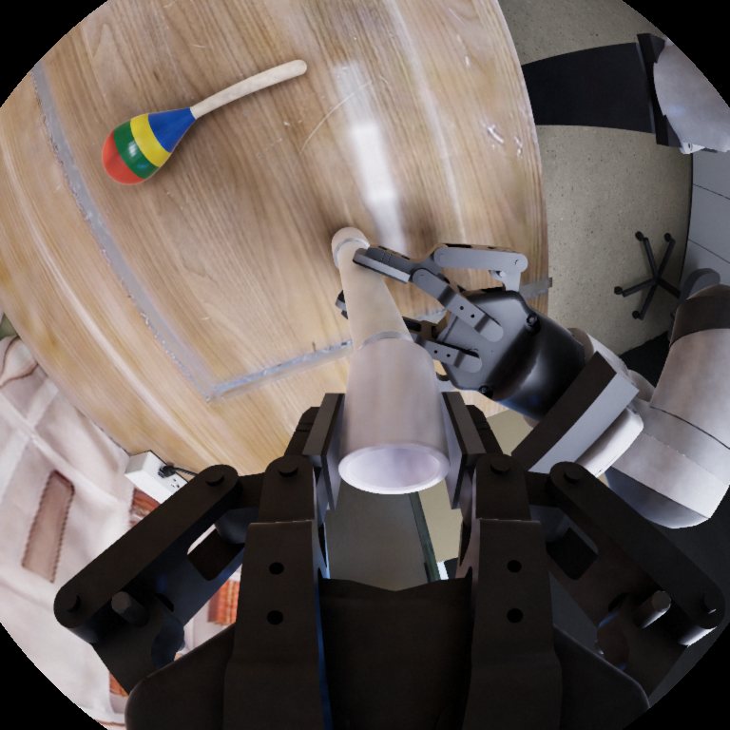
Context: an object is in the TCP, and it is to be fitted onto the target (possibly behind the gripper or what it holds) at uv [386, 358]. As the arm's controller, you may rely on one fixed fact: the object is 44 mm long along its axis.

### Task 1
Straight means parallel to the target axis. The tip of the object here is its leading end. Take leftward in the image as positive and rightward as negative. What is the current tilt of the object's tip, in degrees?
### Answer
-11°

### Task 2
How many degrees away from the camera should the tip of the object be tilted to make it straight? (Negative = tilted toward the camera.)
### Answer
2°

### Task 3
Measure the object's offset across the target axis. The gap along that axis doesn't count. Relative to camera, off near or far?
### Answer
Near
